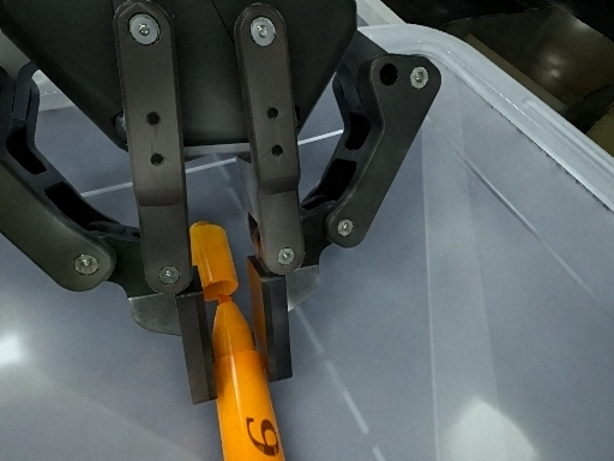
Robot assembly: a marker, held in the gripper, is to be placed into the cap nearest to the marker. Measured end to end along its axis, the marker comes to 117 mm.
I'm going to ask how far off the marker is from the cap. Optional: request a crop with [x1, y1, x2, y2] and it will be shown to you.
[170, 230, 310, 370]
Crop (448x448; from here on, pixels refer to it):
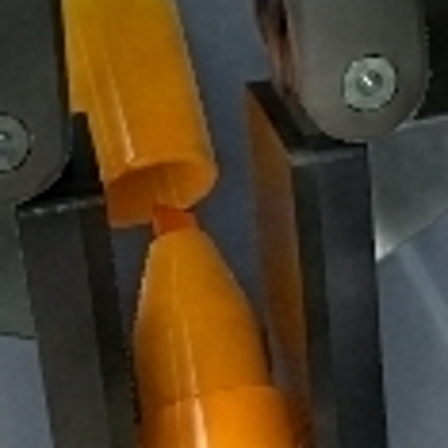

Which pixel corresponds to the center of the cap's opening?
[151, 192]

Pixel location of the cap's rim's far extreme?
[158, 216]

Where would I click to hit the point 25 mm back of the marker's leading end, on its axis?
[203, 408]

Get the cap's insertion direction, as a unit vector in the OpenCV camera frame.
[-0.36, -0.79, 0.50]

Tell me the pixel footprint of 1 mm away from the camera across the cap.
3.8

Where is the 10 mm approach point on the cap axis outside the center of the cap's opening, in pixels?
[172, 269]

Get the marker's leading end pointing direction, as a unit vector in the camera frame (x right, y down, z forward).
[-0.29, -0.78, 0.55]

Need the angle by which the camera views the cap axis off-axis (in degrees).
63.6 degrees

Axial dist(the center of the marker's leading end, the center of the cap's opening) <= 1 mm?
Yes

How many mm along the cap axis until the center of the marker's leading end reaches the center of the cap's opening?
0.7 mm

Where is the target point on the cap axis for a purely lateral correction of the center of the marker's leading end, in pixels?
[153, 197]

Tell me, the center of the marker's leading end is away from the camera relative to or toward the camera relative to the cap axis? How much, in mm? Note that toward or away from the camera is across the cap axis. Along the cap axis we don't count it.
Away, 3.0 mm

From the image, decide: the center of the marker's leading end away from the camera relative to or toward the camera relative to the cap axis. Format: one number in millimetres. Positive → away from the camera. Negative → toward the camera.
3.0

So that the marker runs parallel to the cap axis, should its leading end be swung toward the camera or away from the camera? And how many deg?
Toward, 2.1 degrees

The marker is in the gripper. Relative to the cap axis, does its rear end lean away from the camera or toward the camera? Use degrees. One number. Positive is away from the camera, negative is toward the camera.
-2.1
